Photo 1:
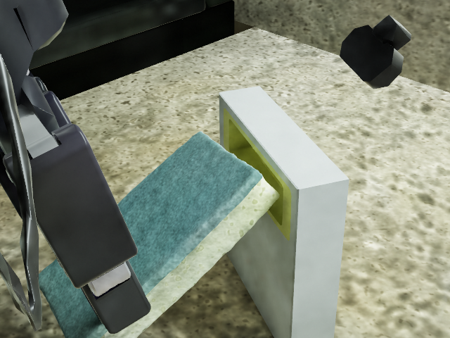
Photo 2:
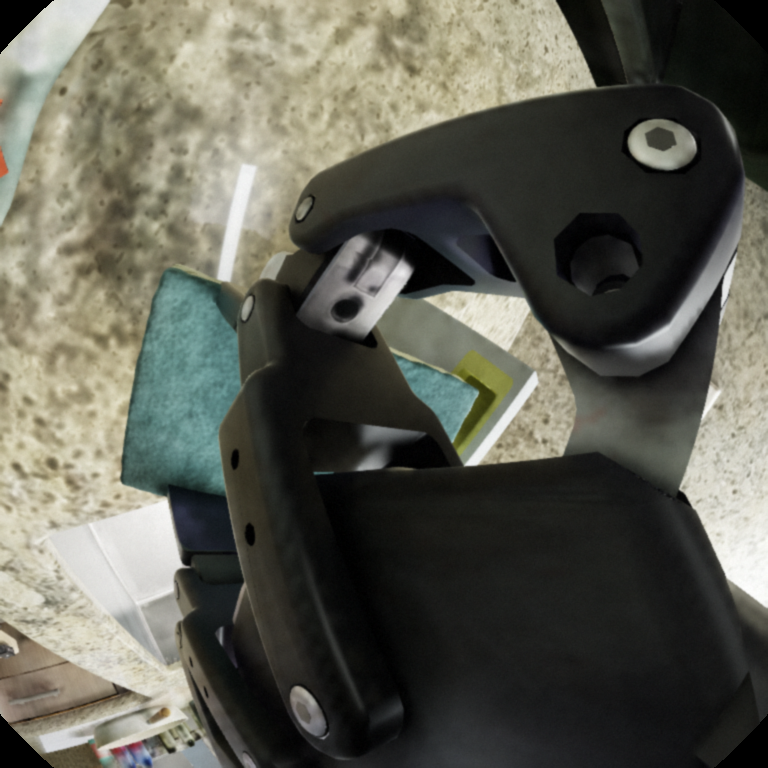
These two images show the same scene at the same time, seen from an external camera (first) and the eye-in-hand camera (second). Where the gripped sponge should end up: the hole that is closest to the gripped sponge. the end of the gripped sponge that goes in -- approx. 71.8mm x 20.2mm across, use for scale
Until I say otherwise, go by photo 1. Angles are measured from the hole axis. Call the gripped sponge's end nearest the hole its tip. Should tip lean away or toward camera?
away
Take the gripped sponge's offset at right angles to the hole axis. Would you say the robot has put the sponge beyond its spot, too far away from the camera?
No
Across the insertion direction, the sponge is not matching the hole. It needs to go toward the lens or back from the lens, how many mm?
Back from the lens, 5.2 mm.
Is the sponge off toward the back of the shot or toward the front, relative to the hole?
Toward the front
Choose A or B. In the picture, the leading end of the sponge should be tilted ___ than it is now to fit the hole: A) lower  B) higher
A
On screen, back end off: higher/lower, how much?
Lower, 32°
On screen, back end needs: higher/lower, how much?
Higher, 32°
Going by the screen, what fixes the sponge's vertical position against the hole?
Bring it lower
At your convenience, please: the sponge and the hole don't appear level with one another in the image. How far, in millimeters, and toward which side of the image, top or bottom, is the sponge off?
Toward the top, 5.5 mm
